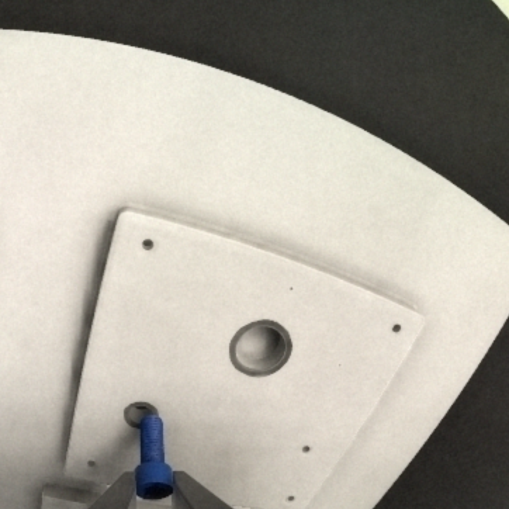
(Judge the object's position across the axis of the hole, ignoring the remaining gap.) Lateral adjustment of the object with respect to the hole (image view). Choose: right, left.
Left
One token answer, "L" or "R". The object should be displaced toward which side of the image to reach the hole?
L
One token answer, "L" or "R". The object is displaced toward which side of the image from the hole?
R
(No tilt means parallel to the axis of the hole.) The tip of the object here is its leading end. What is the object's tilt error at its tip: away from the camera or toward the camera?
The tip is off by 15° toward the camera.
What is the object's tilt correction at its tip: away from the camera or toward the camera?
The tip needs 15° away from the camera.
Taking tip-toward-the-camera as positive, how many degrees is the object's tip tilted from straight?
15 degrees
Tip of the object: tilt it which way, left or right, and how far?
2° to the right
